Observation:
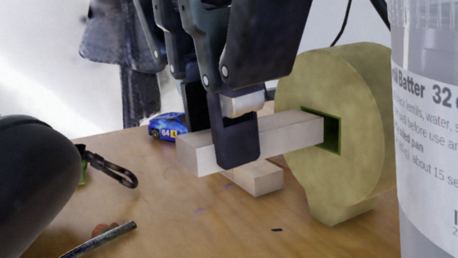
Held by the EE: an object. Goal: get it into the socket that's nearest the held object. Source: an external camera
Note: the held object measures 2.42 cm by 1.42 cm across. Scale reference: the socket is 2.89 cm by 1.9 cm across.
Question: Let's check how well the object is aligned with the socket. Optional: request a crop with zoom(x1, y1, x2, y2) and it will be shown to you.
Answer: zoom(120, 0, 370, 250)
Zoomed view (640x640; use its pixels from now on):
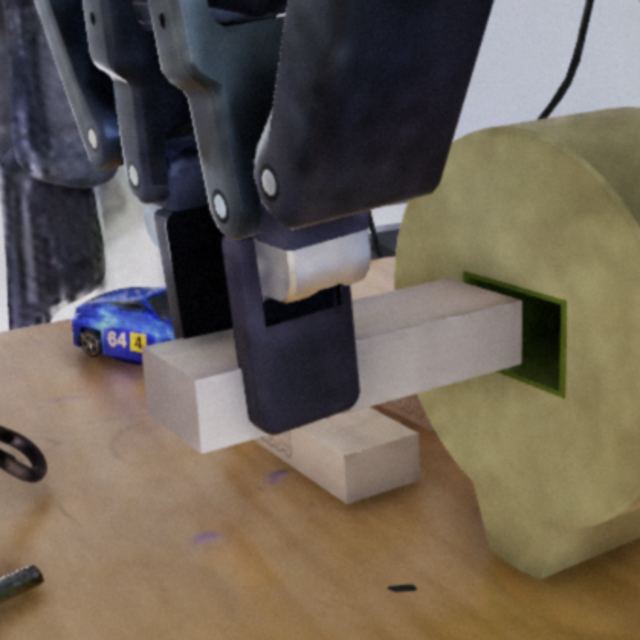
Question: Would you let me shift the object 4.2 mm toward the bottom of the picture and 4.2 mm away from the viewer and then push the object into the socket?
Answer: No. That move goes the wrong way. Shift the object 4.2 mm toward the bottom of the picture and 4.2 mm toward the viewer. Then guide it straight in.
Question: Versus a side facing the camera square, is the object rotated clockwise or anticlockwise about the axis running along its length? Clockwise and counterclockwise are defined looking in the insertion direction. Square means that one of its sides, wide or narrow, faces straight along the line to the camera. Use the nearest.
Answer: Clockwise
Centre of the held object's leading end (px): (484, 319)
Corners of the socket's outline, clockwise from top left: (468, 277), (560, 304), (559, 391), (469, 356)
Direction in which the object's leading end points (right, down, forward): [0.86, -0.20, 0.46]
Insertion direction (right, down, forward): [0.86, -0.21, 0.46]
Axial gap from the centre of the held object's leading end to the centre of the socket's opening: 3.0 mm
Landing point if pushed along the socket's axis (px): (495, 316)
